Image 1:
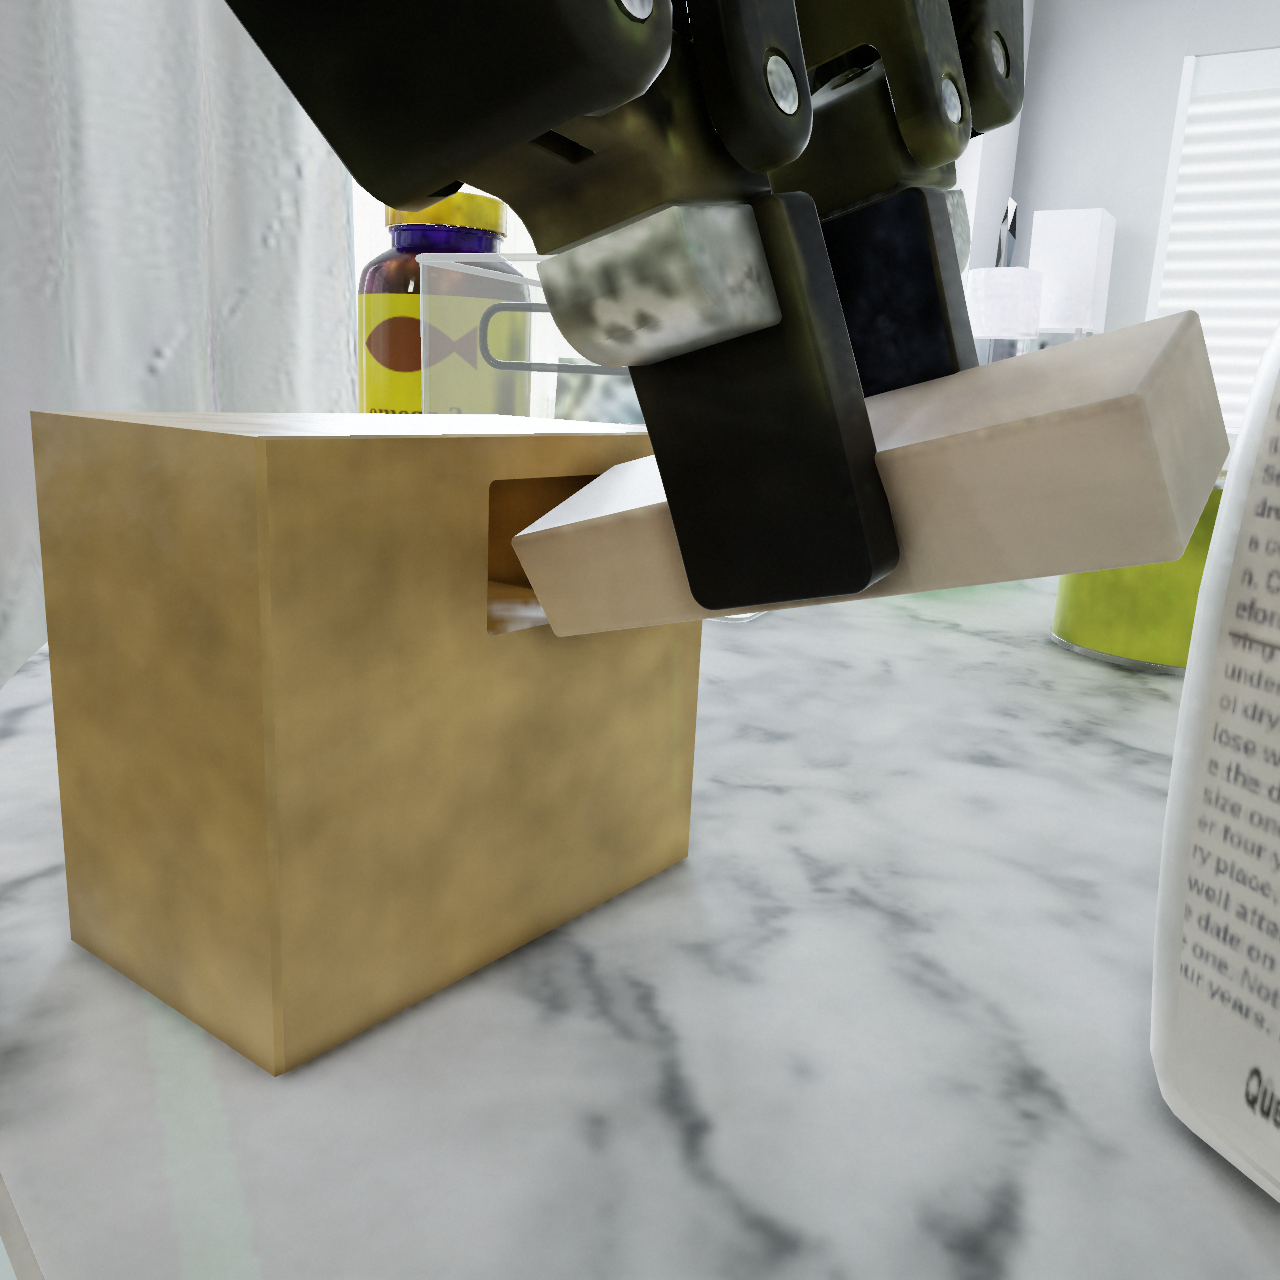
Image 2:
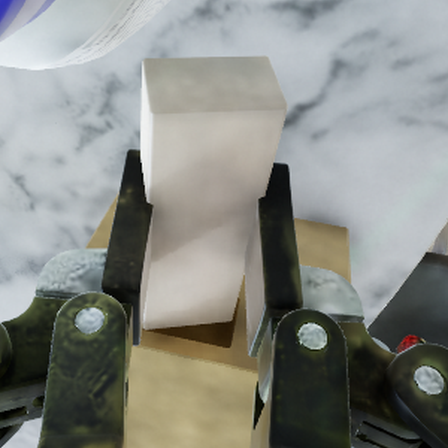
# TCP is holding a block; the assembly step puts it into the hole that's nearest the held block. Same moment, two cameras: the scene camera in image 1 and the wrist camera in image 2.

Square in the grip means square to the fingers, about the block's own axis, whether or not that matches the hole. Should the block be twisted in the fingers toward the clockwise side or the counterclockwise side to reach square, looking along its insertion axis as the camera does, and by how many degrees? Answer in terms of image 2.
the clockwise side, 11 degrees
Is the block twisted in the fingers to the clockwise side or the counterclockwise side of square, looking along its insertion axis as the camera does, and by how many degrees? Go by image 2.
the counterclockwise side, 11 degrees
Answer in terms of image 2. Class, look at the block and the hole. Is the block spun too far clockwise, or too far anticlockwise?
anticlockwise
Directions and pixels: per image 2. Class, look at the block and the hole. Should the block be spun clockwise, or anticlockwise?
clockwise
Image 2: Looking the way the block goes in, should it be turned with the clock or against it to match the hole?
With it
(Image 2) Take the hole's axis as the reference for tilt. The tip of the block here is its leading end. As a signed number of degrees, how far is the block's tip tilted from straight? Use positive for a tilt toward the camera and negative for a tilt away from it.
-16°
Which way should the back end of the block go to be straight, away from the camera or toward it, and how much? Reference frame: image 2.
Away from the camera, 16 degrees.
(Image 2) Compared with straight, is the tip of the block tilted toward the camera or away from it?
The tip is tilted 16° away from the camera.
